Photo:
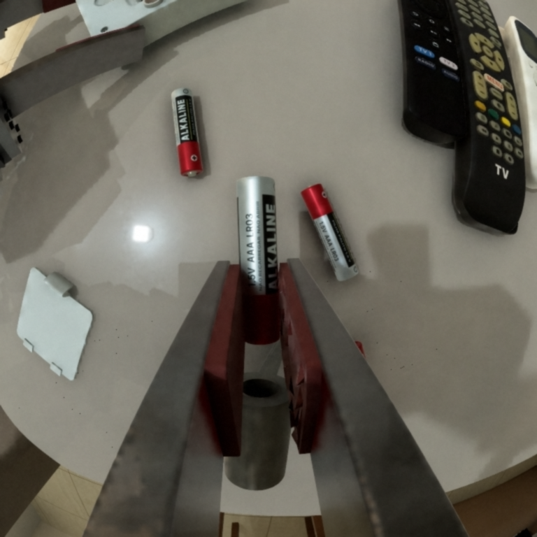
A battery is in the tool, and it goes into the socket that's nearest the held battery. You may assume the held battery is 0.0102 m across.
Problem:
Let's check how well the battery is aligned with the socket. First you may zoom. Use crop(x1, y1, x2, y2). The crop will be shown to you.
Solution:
crop(120, 220, 360, 460)
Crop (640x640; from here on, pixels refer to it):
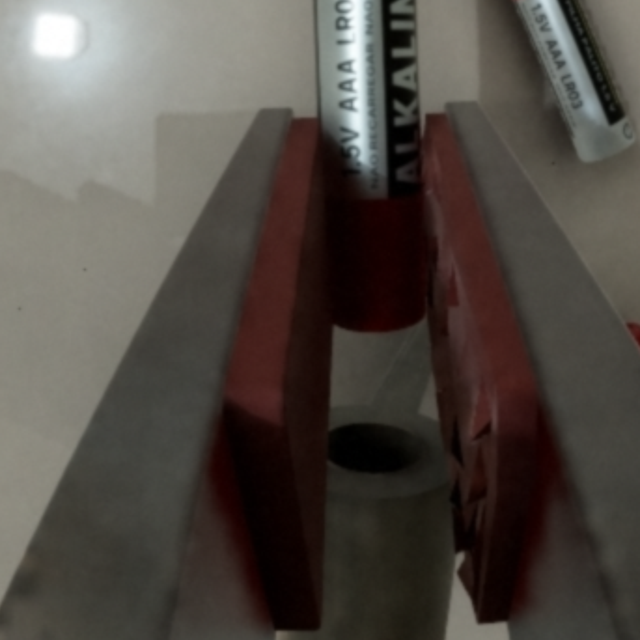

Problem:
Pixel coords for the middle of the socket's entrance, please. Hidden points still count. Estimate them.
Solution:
[371, 446]

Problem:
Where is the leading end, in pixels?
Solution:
[377, 326]

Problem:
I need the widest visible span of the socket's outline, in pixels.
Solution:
104 px

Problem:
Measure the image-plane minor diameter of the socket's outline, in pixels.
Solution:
50 px

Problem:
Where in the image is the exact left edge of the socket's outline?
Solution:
[319, 443]

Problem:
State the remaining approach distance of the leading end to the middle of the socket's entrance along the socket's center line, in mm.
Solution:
13 mm

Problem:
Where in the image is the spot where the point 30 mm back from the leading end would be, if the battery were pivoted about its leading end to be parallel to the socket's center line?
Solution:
[395, 34]

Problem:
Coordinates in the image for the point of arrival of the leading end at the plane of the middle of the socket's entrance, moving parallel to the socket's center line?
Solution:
[371, 434]

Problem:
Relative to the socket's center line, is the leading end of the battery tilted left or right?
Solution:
Right

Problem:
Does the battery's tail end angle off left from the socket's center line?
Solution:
Yes

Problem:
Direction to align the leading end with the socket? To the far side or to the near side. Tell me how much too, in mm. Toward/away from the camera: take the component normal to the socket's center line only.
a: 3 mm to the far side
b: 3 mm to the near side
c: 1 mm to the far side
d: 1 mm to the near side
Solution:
b

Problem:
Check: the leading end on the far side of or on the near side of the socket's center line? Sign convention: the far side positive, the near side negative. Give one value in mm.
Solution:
3

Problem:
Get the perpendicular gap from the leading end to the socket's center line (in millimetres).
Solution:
3 mm
